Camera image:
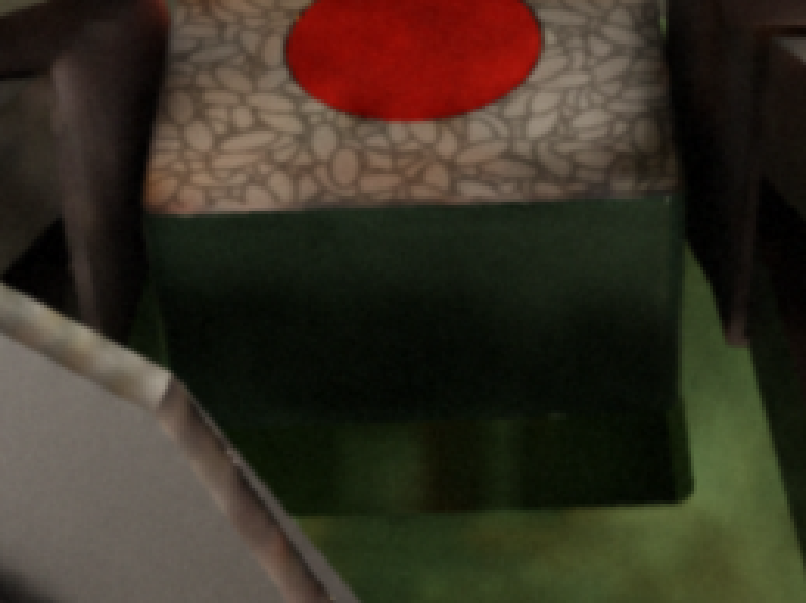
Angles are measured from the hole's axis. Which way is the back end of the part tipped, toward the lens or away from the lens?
Away from the lens
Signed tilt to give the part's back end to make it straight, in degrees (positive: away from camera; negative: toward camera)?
-4°
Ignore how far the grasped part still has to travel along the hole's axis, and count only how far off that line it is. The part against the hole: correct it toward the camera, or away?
toward the camera
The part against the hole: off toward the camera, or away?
away
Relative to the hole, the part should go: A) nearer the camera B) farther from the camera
A
